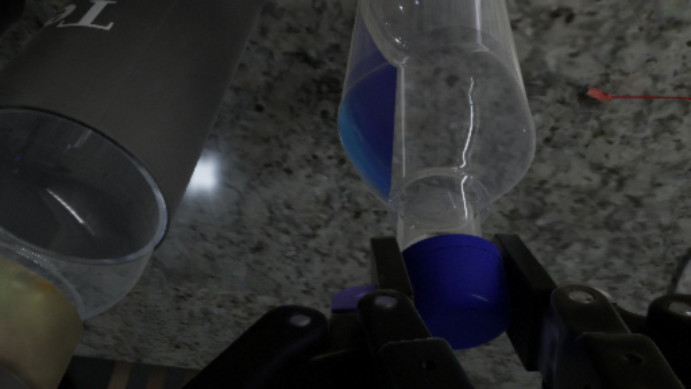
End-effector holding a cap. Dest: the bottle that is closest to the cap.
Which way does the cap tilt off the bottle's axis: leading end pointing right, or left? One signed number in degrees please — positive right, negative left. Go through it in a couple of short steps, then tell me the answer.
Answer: Leading end at (446, 264)
10 mm back along its center line: (451, 296)
If it were straight, that would be at (448, 294)
The difference has a component of 3.9 px right
At about 3.83 px/mm, that's 3.9 / 3.83 = 1.0 mm
Its back end leans asin(1.0 / 10) = 6° that way, so its leading end points left
Answer: -6
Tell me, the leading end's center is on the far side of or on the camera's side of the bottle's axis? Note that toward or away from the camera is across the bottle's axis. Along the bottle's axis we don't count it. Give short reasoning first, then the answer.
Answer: Leading end at (446, 264), bottle at (439, 257)
Gap along the axis ≈ 7.2 mm
Pushed straight on, it lands at (445, 245)
Its miss has a component of 12.1 px towards the camera
Scale that way ≈ 2.28 px/mm
Offset = 12.1 / 2.28 = 5.3 mm
Answer: Camera's side
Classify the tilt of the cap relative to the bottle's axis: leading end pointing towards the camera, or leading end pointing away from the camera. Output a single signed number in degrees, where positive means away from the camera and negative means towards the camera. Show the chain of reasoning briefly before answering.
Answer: If it were straight, the cap would be seen about 50° from end-on
It's seen about 58° from end-on
Its back end leans 58 - 50 = 8° away from the camera, so its leading end points towards the camera
Answer: -8
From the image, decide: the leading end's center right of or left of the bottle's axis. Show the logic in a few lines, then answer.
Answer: Leading end at (446, 264), bottle at (439, 257)
Gap along the axis ≈ 7.2 mm
Pushed straight on, it lands at (445, 245)
Its miss has a component of 6.9 px right
Scale that way ≈ 3.51 px/mm
Offset = 6.9 / 3.51 = 2.0 mm
Answer: Right
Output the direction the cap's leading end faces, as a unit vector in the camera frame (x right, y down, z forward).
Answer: [-0.03, -0.77, 0.64]
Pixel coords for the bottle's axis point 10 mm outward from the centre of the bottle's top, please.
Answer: (440, 284)
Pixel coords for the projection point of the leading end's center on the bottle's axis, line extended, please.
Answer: (440, 276)
